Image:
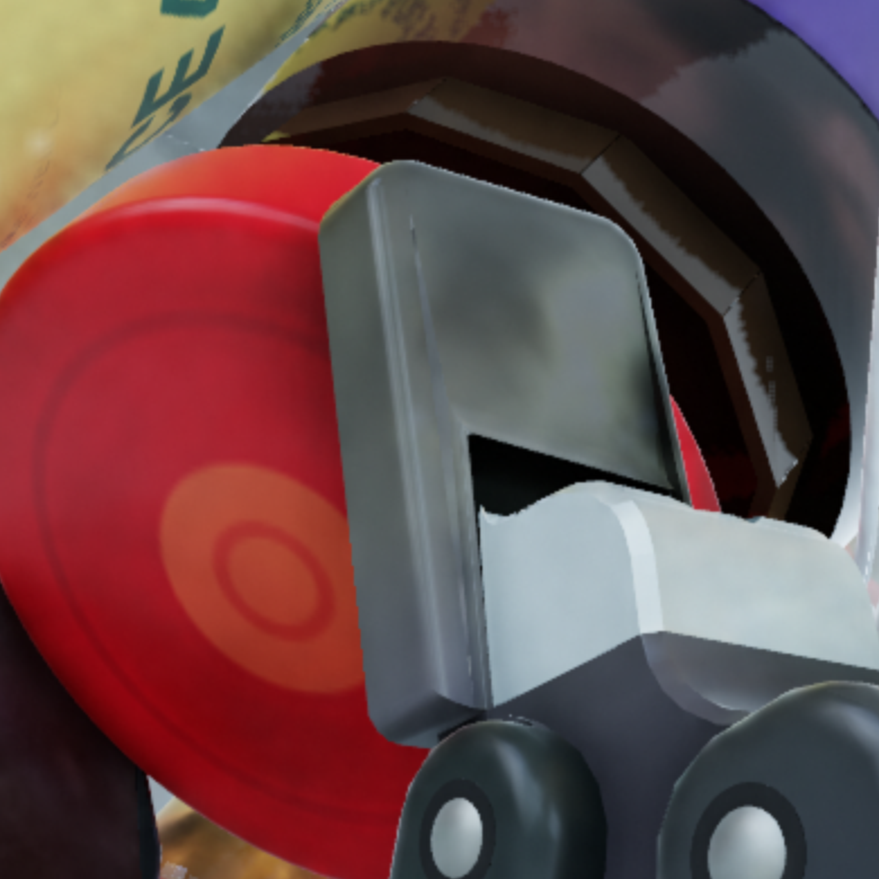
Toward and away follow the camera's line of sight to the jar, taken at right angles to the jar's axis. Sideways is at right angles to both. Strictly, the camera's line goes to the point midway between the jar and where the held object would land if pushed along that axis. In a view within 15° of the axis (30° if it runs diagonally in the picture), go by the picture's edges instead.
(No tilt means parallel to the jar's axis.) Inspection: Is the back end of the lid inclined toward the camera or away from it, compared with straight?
The back end is inclined 4° toward the camera.

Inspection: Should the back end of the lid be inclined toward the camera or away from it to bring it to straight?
The back end should be inclined 4° away from the camera.

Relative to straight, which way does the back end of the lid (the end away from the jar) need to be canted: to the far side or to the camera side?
Far side

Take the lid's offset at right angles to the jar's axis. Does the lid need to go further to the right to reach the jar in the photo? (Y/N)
Y

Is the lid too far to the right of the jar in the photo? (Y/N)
N

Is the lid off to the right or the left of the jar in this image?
The left
